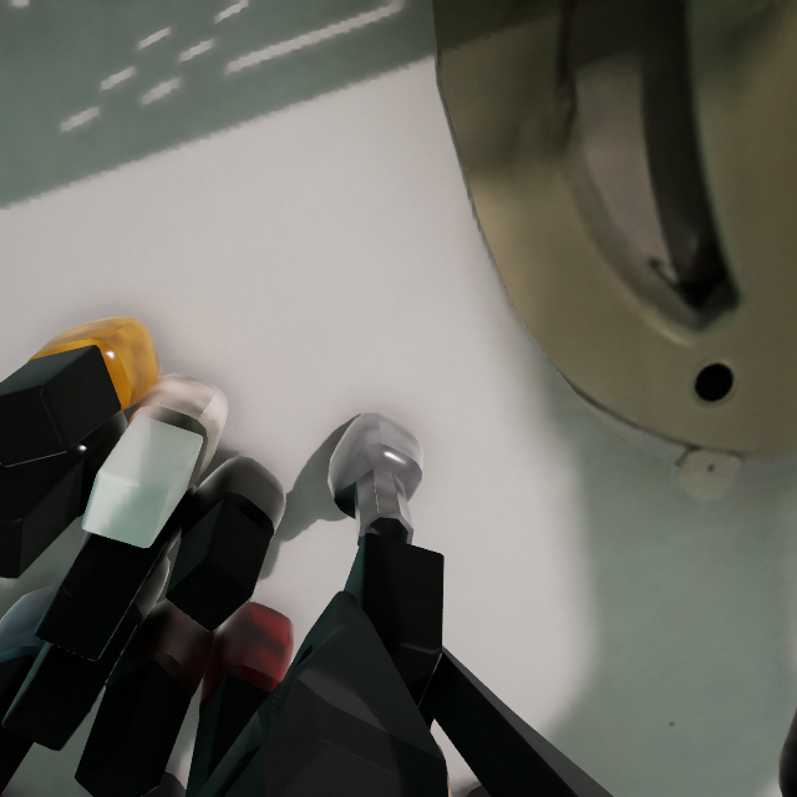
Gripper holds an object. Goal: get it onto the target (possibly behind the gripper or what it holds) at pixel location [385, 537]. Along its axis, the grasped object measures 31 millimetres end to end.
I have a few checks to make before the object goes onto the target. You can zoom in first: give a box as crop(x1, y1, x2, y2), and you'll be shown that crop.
crop(270, 430, 520, 680)
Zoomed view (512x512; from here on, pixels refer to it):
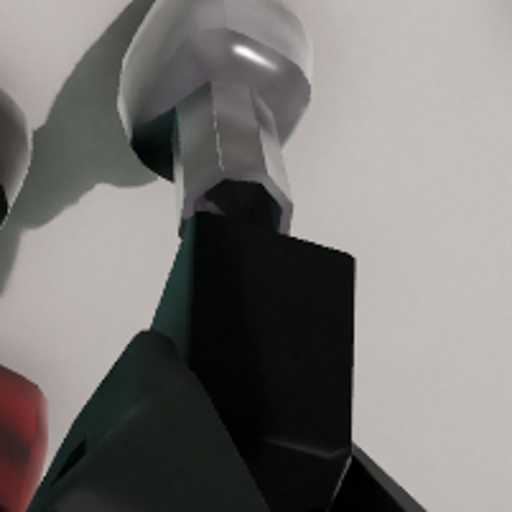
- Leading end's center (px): [249, 302]
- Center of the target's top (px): [235, 220]
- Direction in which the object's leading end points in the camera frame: [0.01, -0.34, 0.94]
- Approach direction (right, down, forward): [-0.09, -0.29, 0.95]
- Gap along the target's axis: 20.0 mm
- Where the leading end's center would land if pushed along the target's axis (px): [237, 216]
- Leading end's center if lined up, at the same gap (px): [248, 306]

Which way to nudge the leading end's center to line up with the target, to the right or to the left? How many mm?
0.2 mm left

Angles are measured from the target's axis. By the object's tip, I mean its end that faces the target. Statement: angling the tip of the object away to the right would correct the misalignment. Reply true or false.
false

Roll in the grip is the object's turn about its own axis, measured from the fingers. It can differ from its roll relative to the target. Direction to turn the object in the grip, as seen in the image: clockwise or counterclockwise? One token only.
clockwise

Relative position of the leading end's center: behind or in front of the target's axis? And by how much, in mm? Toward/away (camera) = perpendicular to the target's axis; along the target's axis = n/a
0.5 mm in front

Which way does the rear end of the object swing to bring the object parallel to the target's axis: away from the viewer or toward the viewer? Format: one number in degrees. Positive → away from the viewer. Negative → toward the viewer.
-2
